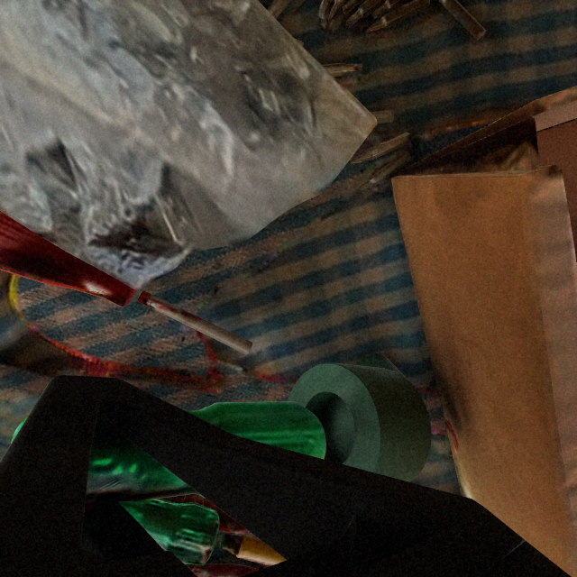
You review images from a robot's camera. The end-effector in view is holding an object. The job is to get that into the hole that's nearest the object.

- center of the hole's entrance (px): (326, 428)
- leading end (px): (307, 441)
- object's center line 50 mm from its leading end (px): (153, 455)
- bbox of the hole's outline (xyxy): [301, 391, 354, 467]
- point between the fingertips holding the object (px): (67, 430)
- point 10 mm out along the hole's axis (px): (306, 429)
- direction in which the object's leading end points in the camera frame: [0.74, 0.18, 0.65]
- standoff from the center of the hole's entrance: 14.8 mm
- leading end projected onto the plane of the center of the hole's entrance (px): (338, 438)
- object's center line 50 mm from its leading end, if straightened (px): (154, 454)

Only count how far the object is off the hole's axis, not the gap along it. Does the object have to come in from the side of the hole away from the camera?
No

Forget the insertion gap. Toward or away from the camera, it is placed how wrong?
Too much toward the camera
